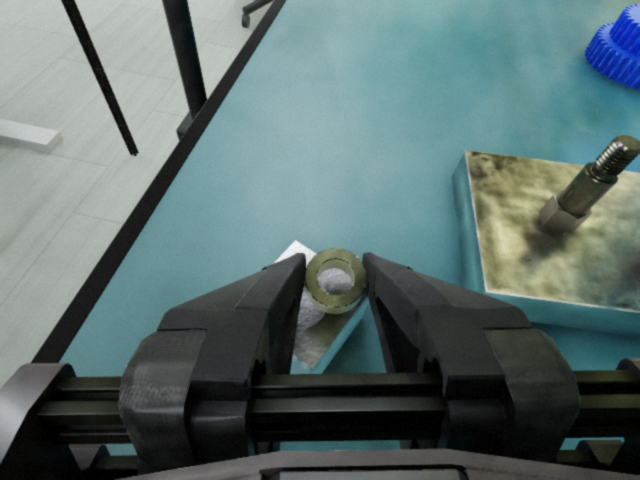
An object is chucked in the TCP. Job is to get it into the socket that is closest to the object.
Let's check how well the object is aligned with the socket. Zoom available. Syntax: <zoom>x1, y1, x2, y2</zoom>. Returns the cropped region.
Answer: <zoom>220, 230, 430, 440</zoom>
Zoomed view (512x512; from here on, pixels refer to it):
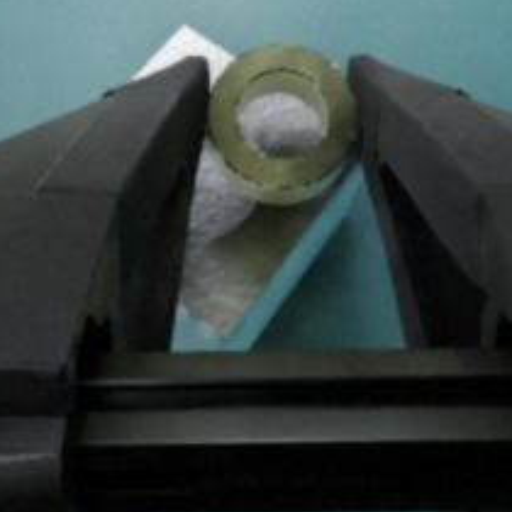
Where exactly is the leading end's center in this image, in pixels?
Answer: (278, 134)
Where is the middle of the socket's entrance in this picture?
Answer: (187, 170)
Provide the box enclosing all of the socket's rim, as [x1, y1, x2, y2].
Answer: [110, 104, 264, 243]
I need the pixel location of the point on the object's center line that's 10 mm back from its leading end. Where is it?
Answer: (281, 117)
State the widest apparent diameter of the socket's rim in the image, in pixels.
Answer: 154 px
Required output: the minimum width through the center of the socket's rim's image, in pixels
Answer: 139 px
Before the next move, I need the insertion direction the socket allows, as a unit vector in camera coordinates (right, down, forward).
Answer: [-0.07, 0.57, 0.82]
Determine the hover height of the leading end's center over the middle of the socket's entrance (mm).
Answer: 5.7 mm
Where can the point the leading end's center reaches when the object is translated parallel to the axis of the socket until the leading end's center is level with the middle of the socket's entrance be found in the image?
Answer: (275, 149)
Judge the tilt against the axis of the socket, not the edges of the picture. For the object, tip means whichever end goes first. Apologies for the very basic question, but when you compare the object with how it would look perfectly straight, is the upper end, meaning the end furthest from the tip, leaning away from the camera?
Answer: No
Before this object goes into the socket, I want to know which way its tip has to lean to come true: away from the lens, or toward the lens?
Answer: Toward the lens
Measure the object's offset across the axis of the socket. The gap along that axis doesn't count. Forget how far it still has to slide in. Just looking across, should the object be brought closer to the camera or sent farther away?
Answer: closer
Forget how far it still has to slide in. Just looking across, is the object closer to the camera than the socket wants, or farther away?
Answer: farther away
